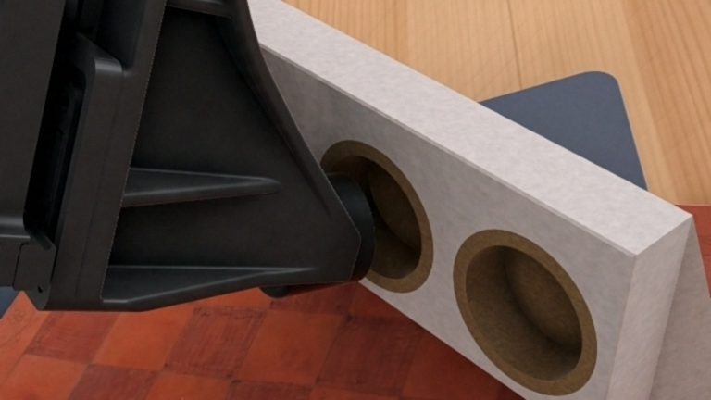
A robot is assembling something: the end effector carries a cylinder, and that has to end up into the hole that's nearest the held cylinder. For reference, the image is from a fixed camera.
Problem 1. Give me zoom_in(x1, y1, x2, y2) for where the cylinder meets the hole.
zoom_in(220, 120, 450, 350)
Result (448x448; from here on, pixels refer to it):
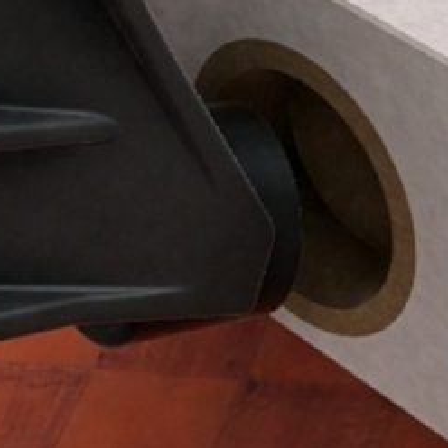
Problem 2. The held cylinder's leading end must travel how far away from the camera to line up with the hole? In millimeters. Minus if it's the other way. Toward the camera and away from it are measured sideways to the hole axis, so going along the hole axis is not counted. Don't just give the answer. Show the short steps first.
Leading end at (245, 208), hole at (297, 190)
Gap along the axis ≈ 4.0 mm
Pushed straight in, it lands at (267, 196)
Its miss has a component of 29.7 px farther from the camera
Scale that way ≈ 4.22 px/mm
Offset = 29.7 / 4.22 = 7.0 mm
=> -7.0
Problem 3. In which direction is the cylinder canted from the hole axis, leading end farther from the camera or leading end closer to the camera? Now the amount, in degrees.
1 degree closer
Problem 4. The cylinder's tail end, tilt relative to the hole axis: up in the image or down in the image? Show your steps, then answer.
Leading end at (245, 208)
10 mm back along its center line: (179, 220)
If it were straight, that would be at (188, 239)
The difference has a component of 21.6 px up in the image
At about 7.68 px/mm, that's 21.6 / 7.68 = 2.8 mm
Its tail end leans asin(2.8 / 10) = 16° that way, so its leading end points down in the image
=> Up
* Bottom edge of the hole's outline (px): (362, 305)
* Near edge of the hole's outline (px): (366, 152)
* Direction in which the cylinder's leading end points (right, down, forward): [0.85, -0.14, 0.51]
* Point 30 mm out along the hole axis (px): (122, 288)
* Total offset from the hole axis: 7.1 mm
